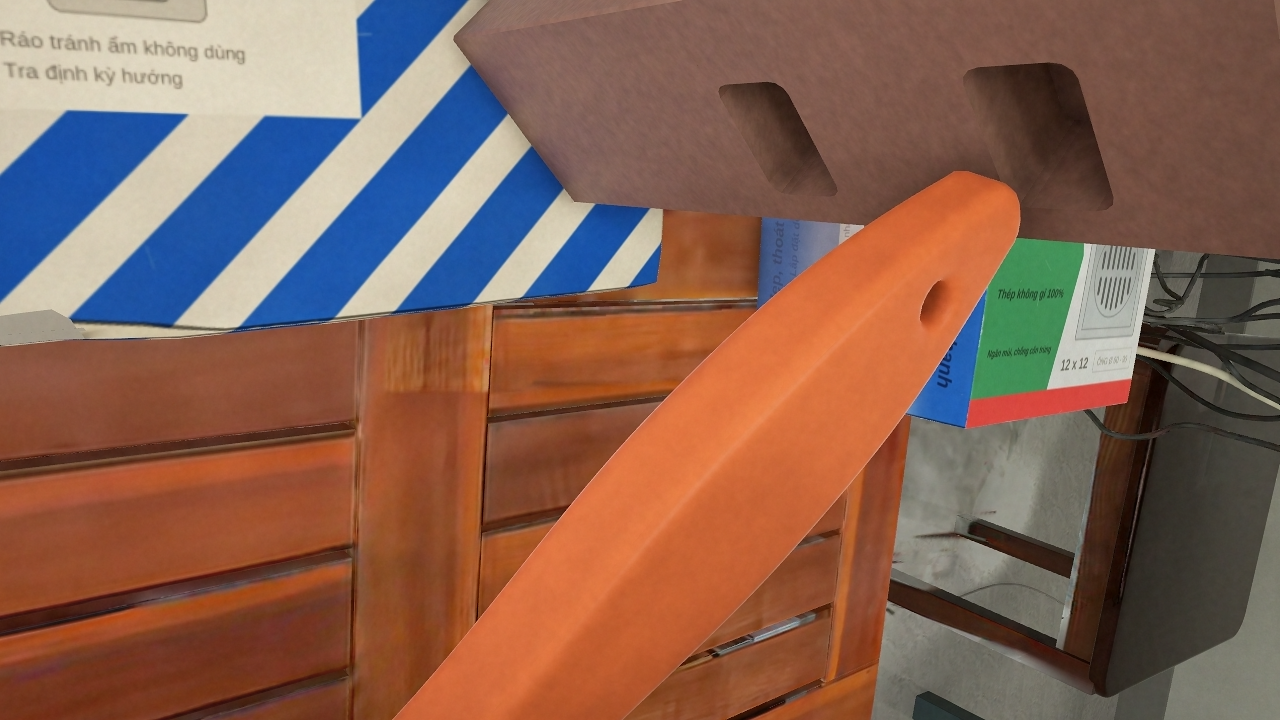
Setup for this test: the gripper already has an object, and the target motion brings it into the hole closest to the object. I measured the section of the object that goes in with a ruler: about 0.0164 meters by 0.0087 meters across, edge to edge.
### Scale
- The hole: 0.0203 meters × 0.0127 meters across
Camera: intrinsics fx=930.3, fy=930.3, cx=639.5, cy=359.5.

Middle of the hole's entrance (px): (1038, 141)
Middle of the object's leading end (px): (996, 193)
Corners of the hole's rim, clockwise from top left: (957, 68), (1072, 60), (1118, 212), (1010, 206)
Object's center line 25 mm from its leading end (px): (847, 353)
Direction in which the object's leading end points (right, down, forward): [0.69, -0.70, 0.18]
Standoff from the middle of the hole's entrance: 7 mm
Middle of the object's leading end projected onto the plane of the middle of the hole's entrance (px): (1024, 151)
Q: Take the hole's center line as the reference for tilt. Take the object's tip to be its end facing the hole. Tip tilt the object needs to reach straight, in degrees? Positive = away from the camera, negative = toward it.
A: +5.8°
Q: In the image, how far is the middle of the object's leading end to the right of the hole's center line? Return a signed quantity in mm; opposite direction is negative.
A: -1
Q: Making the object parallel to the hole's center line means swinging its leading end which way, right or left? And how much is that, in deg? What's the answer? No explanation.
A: Left, 8.4 degrees
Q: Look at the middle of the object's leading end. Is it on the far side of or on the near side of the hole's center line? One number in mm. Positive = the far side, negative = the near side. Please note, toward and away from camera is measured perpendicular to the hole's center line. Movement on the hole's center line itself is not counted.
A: +2
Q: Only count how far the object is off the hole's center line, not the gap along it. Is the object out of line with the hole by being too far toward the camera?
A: No
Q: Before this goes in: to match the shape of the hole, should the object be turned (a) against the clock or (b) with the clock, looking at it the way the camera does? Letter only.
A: a
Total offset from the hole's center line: 3 mm
